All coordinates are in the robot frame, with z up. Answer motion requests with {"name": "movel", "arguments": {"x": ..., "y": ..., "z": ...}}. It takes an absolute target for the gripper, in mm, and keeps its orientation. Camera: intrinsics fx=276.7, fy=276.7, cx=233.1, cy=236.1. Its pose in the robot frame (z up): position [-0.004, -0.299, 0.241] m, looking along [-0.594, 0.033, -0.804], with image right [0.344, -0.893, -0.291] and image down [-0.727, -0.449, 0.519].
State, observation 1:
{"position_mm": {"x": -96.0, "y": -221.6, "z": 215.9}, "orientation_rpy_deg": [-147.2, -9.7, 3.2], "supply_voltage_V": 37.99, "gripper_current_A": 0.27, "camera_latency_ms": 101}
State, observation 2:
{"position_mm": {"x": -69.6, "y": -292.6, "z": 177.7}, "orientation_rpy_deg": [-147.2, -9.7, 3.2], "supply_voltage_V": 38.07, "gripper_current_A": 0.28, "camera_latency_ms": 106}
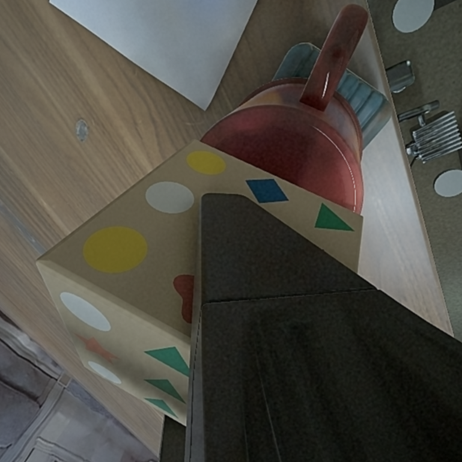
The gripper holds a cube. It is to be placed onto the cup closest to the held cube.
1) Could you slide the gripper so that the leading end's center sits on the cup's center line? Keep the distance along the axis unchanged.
{"name": "movel", "arguments": {"x": -69.1, "y": -292.9, "z": 177.7}}
